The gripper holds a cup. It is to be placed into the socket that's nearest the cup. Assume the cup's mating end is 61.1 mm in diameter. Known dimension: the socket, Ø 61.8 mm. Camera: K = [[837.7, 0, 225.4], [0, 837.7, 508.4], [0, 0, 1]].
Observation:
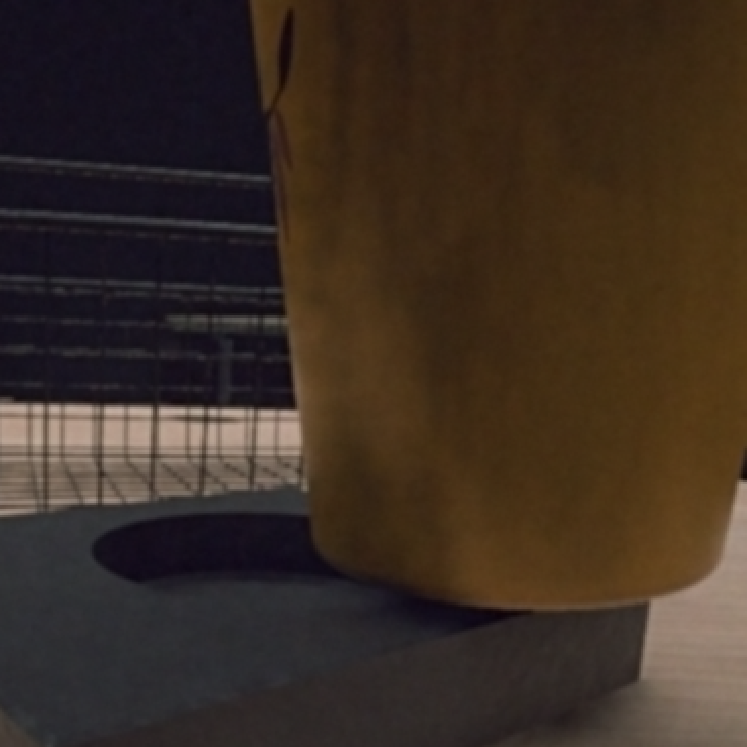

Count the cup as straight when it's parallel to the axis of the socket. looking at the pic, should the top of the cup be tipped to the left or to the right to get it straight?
right
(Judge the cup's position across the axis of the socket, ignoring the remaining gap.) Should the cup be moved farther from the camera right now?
Yes
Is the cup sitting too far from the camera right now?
No
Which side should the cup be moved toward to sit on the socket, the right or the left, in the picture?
left
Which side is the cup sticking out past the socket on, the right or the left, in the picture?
right
